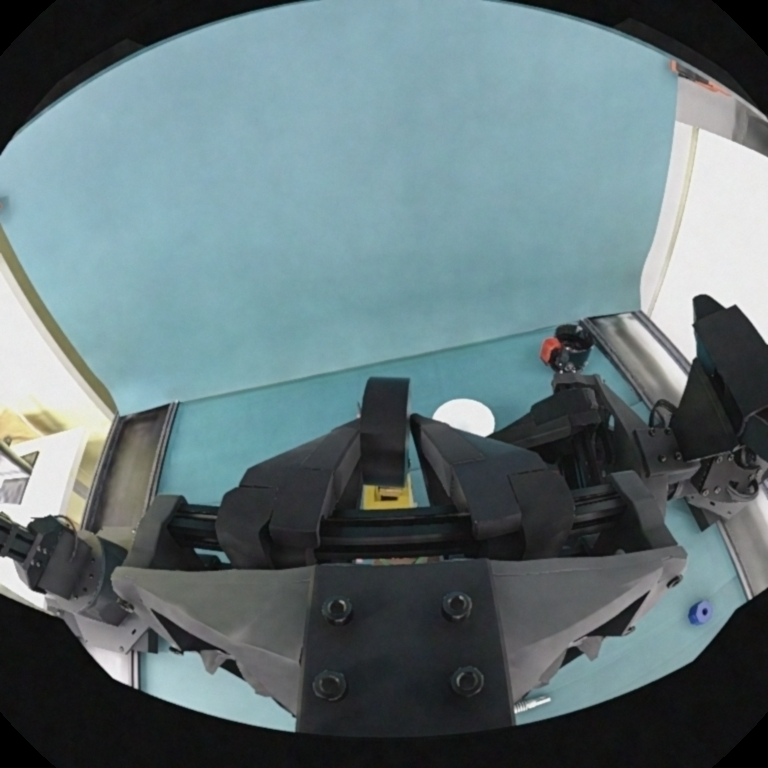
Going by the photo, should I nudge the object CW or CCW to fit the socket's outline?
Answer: Nudge it 5° CCW.

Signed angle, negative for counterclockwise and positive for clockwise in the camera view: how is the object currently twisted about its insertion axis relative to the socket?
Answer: 5°

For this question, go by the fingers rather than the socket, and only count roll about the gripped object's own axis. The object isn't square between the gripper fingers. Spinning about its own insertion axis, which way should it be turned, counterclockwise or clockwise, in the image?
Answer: counterclockwise

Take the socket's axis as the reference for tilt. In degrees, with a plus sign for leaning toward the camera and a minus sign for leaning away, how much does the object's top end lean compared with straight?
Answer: -3°

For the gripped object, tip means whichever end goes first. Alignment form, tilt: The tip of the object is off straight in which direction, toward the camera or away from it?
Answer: The tip is off straight by 3° toward the camera.

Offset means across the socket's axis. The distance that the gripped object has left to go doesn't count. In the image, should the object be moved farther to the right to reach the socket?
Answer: No

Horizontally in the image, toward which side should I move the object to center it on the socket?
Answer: The left.

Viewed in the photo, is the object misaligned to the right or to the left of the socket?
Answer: Right

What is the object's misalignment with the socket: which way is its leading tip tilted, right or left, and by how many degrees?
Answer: Left, 5 degrees

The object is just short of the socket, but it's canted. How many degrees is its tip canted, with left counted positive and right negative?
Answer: +5°

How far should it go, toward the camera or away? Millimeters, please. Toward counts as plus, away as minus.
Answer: -2 mm

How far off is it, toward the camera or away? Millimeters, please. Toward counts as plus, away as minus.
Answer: +2 mm
